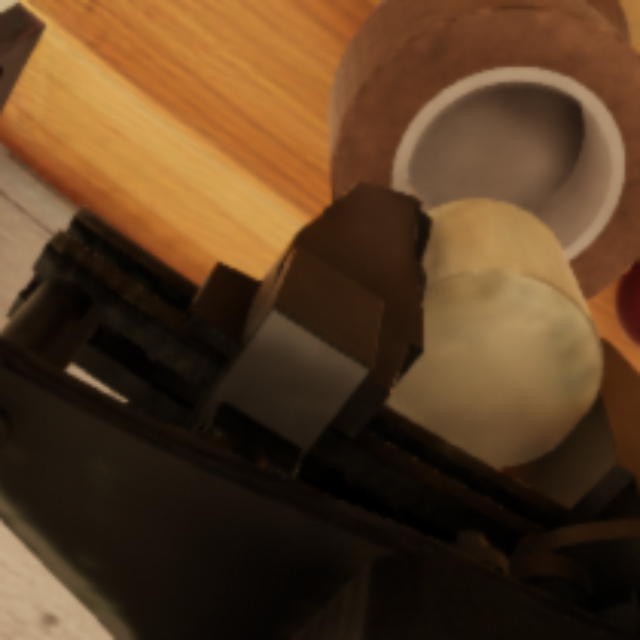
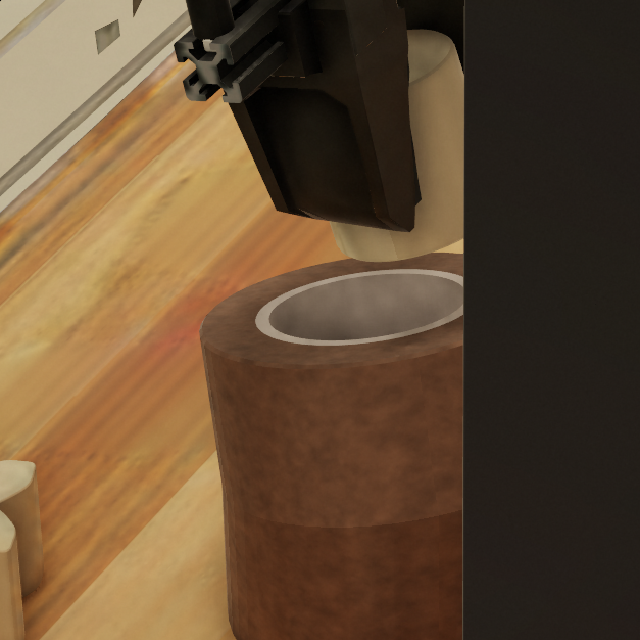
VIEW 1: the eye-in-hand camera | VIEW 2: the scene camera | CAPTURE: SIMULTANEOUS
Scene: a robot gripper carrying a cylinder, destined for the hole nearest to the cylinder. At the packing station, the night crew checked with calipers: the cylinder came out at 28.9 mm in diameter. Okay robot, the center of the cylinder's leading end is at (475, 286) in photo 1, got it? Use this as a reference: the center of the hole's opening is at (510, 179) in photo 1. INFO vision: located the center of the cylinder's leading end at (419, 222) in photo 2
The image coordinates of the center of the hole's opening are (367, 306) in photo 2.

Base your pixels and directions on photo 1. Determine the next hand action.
Swing the cylinder's rear end 2 degrees to the right and 11 degrees further from the camera, pivoting on its leading end. Move the cylinder 11.0 mm to the right and 7.0 mm nearer to the camera. Then guide it straight in.
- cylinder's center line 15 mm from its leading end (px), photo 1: (482, 327)
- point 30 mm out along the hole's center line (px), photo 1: (551, 272)
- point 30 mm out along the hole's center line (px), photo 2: (345, 139)
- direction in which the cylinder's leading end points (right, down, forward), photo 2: [0.28, 0.86, 0.42]
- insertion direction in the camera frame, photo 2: [0.13, 0.94, 0.33]
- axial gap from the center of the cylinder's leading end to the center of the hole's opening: 16.0 mm
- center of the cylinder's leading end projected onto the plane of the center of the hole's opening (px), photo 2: (430, 312)
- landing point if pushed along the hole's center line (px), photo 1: (461, 237)
